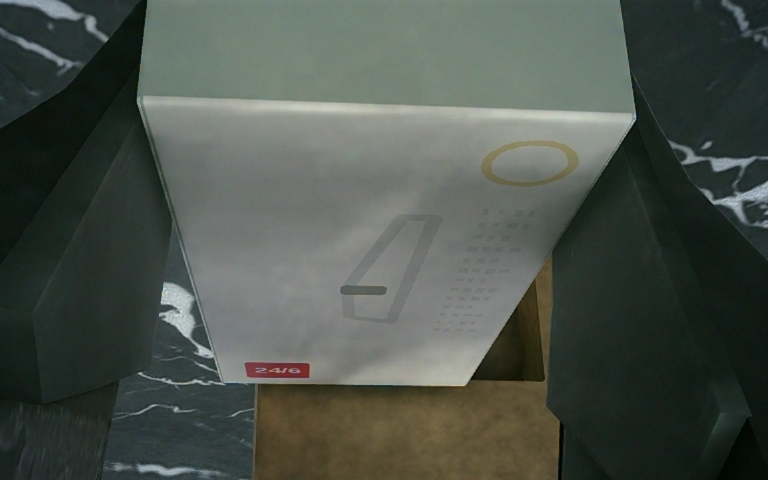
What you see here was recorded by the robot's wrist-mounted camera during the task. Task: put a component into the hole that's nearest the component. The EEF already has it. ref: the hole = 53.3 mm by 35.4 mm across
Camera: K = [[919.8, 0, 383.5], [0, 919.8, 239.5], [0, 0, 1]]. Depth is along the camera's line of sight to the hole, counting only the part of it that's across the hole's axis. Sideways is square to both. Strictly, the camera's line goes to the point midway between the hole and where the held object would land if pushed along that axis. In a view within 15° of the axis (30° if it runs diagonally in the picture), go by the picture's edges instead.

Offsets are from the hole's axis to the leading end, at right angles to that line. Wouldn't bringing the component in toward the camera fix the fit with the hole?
No
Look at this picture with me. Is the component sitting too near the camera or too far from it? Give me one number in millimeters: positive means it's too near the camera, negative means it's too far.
+9.8 mm
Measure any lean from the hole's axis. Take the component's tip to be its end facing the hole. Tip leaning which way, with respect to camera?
Away from the camera.
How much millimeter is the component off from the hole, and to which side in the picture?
16.0 mm to the left
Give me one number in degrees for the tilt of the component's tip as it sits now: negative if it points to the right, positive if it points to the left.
-3°
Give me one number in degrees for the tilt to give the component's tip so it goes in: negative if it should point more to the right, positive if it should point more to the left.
+3°
